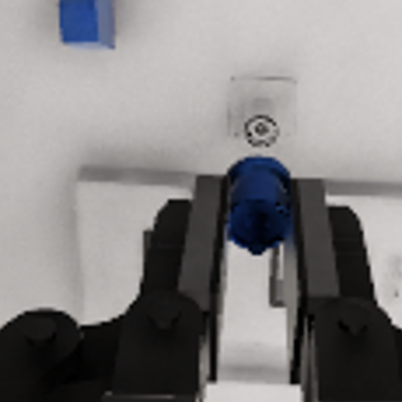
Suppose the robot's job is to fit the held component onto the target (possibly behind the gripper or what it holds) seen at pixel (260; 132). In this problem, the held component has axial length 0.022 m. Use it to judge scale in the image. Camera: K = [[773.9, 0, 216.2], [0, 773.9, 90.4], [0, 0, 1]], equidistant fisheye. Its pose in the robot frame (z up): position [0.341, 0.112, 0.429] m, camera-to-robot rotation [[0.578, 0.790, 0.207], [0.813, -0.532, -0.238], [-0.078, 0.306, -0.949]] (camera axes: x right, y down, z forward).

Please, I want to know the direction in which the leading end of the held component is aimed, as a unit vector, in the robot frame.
[-0.15, 0.08, -0.98]
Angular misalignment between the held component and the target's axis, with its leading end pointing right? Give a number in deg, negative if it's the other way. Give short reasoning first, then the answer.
Leading end at (257, 182)
20 mm back along its center line: (256, 241)
If it were straight, that would be at (254, 226)
The difference has a component of 3.5 px right
At about 5.3 px/mm, that's 3.5 / 5.3 = 0.7 mm
Its back end leans asin(0.7 / 20) = 2° that way, so its leading end points left
Final answer: -2
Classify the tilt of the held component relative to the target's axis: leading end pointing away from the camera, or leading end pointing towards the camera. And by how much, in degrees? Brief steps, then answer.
If it were straight, the held component would be seen about 25° from end-on
It's seen about 34° from end-on
Its back end leans 34 - 25 = 9° away from the camera, so its leading end points towards the camera
Final answer: 9° towards
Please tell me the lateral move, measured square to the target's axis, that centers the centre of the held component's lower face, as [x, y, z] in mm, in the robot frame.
[-0.1, 0.0, 0.0]
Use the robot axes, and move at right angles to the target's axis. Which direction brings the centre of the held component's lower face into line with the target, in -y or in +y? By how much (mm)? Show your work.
Move right ≈ 0.0 mm, along [0.61, 0.79, 0.00]
Move away from the camera ≈ -0.1 mm, along [0.79, -0.61, 0.00]
y: 0.0 × 0.79 + -0.1 × -0.61 = 0.1 mm
Final answer: 0.1 mm +y
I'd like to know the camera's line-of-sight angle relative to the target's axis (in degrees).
21
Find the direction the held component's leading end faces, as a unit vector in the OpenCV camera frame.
[0.05, -0.46, 0.88]
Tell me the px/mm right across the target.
4.1
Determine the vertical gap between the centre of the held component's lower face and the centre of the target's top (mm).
29.5
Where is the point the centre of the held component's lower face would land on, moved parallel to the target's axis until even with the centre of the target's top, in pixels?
(261, 132)
